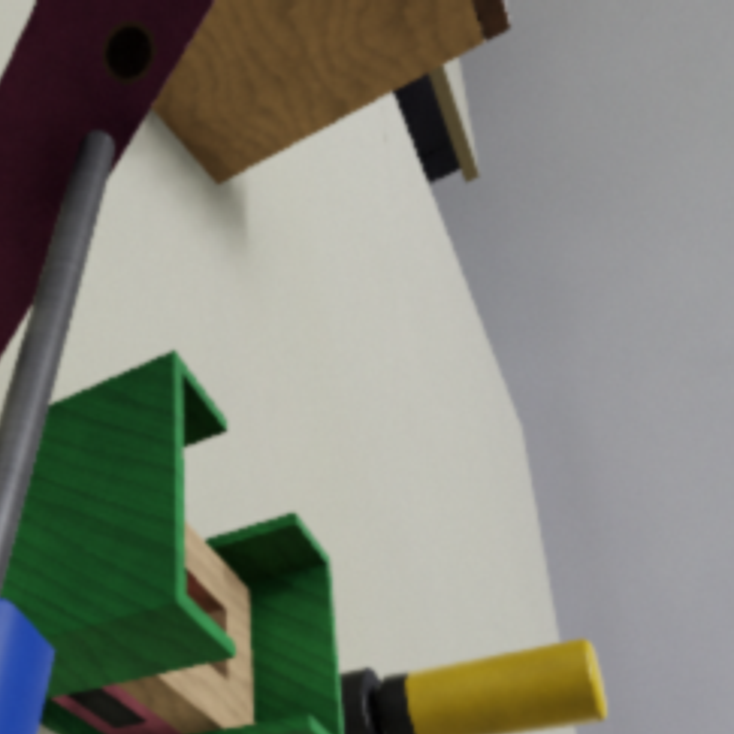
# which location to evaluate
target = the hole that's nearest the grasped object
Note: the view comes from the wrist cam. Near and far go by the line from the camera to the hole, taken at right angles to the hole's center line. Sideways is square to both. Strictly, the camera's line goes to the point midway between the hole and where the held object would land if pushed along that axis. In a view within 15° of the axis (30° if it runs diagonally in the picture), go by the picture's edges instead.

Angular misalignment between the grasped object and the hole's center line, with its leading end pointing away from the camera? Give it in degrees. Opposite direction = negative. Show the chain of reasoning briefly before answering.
If it were straight, the grasped object would be seen about 21° from end-on
It's seen about 28° from end-on
Its back end leans 28 - 21 = 7° away from the camera, so its leading end points toward the camera
Answer: -7
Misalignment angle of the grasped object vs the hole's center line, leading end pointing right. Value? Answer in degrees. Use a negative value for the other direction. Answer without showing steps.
-8
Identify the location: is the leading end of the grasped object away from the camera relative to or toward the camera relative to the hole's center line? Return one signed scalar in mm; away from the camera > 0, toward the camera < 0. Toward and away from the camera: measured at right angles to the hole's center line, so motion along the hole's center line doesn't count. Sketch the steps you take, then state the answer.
Leading end at [98, 141], hole at [128, 52]
Gap along the axis ≈ 1.5 mm
Pushed straight in, it lands at [101, 137]
Its miss has a component of 84.2 px away from the camera
Scale that way ≈ 9.4 px/mm
Offset = 84.2 / 9.4 = 9.0 mm
Answer: 9.0
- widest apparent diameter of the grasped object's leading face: 35 px
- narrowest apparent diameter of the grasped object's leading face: 33 px
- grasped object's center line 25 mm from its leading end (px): [65, 263]
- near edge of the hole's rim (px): [141, 30]
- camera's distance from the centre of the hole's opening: 14.0 cm
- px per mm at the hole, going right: 8.8
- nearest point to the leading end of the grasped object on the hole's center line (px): [125, 56]
